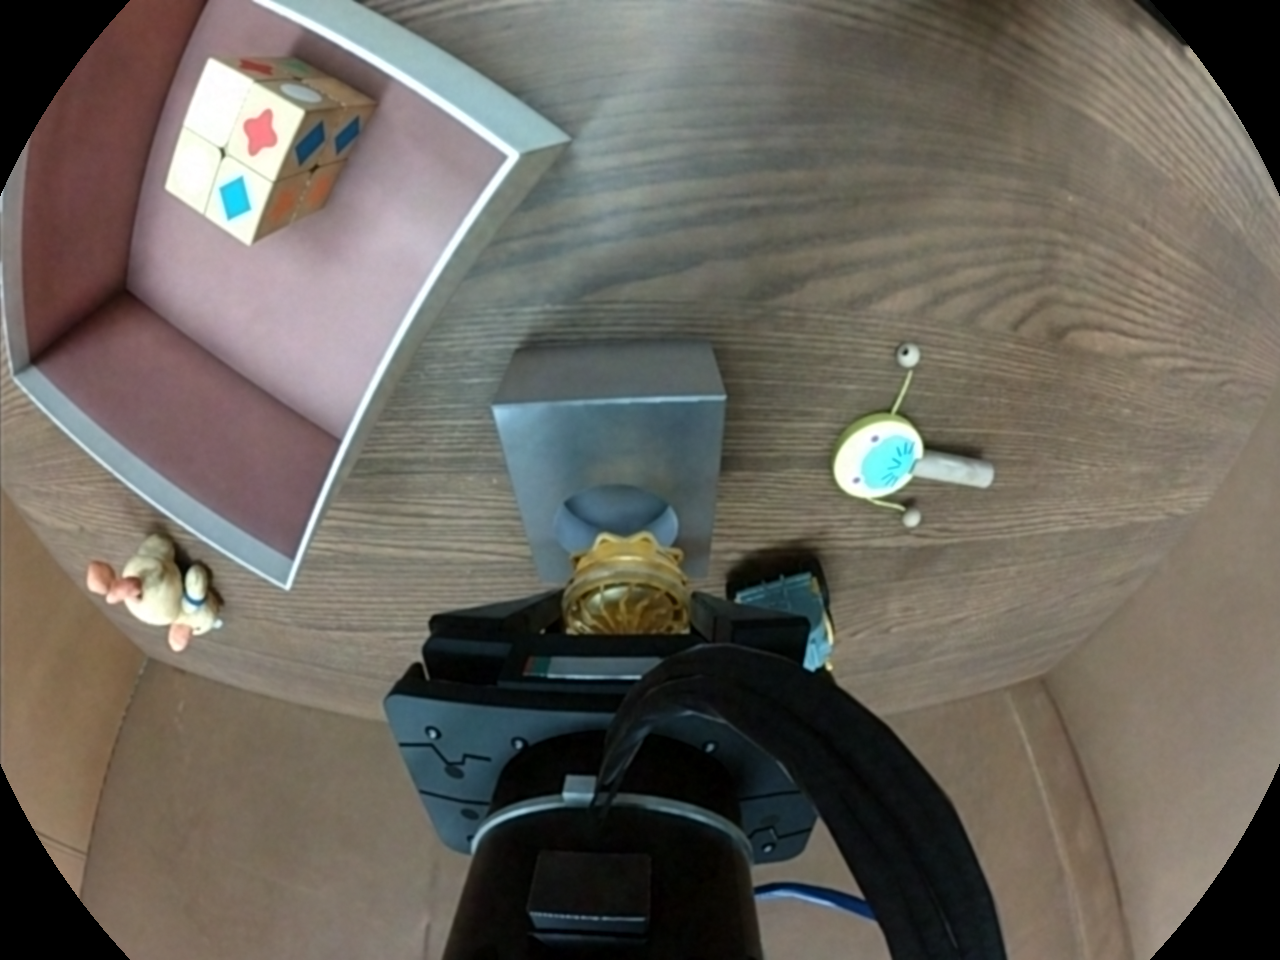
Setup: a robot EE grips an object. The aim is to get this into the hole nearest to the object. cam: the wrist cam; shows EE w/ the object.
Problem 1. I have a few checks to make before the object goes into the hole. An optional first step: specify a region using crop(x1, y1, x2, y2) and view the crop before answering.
crop(510, 460, 750, 700)
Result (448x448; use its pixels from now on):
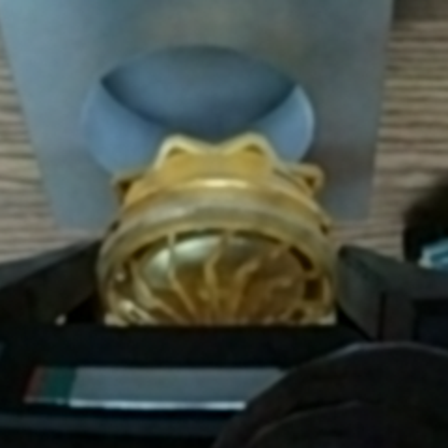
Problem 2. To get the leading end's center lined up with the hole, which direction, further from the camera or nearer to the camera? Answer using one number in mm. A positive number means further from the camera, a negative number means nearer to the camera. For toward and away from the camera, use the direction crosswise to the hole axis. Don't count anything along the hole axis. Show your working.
Leading end at [220, 212], hole at [197, 130]
Gap along the axis ≈ 16.0 mm
Pushed straight in, it lands at [220, 158]
Its miss has a component of 27.5 px further from the camera
Scale that way ≈ 2.83 px/mm
Offset = 27.5 / 2.83 = 9.7 mm
So: -9.7
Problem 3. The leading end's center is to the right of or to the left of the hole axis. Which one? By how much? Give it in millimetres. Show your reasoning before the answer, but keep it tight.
Leading end at [220, 212], hole at [197, 130]
Gap along the axis ≈ 16.0 mm
Pushed straight in, it lands at [220, 158]
Its miss has a component of 23.2 px to the right
Scale that way ≈ 4.31 px/mm
Offset = 23.2 / 4.31 = 5.4 mm
So: 5.4 mm right
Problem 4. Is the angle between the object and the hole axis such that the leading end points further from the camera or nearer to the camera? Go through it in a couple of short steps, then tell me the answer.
If it were straight, the object would be seen about 53° from end-on
It's seen about 48° from end-on
Its back end leans 53 - 48 = 5° nearer to the camera, so its leading end points further from the camera
So: further
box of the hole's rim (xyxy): [81, 44, 312, 200]
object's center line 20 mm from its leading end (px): [219, 282]
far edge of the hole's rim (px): [197, 201]
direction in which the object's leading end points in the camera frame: [-0.01, -0.60, 0.80]
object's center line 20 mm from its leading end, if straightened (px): [219, 287]
